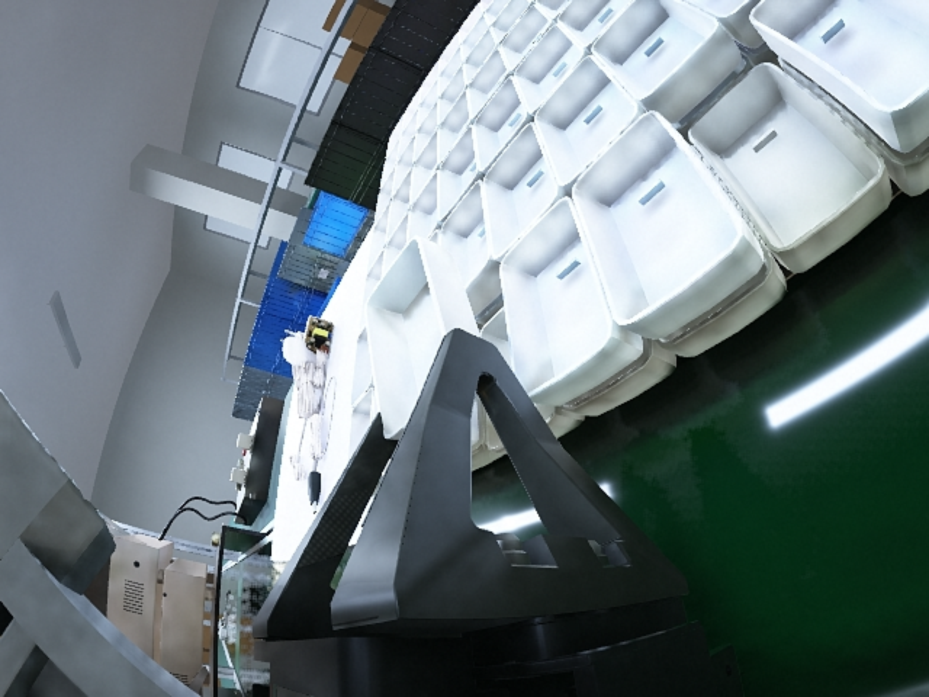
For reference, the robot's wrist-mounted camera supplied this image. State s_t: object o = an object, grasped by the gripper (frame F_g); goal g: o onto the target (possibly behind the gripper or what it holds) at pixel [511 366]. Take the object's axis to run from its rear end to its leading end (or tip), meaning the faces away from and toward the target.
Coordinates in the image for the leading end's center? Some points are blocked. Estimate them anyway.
(444, 343)
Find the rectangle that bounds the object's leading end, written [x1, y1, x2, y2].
[405, 254, 500, 440]
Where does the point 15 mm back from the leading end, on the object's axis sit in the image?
(406, 334)
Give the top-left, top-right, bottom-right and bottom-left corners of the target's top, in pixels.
(477, 329), (534, 277), (559, 418), (486, 457)
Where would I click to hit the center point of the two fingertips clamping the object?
(428, 381)
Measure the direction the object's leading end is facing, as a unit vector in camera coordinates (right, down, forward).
[0.77, 0.20, 0.60]
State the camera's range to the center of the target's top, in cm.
16.3 cm
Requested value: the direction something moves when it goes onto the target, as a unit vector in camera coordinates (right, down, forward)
[0.84, 0.27, 0.47]
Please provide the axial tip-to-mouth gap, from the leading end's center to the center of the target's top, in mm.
32 mm
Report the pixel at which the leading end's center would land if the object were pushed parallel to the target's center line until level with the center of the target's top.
(518, 367)
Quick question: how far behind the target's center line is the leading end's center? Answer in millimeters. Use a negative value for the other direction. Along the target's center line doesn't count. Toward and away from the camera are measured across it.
-5
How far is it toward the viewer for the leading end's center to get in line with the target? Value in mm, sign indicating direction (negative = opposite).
-5
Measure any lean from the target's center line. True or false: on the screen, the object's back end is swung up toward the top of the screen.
False
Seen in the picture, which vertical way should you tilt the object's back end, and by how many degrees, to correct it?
Up, 3°
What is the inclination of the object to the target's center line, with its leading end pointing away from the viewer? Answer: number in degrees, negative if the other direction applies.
9
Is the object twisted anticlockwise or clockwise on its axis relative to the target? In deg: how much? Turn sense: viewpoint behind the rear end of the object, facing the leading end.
Anticlockwise, 8°
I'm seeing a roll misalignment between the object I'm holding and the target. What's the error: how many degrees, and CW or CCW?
8° CCW
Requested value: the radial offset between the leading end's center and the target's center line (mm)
5 mm
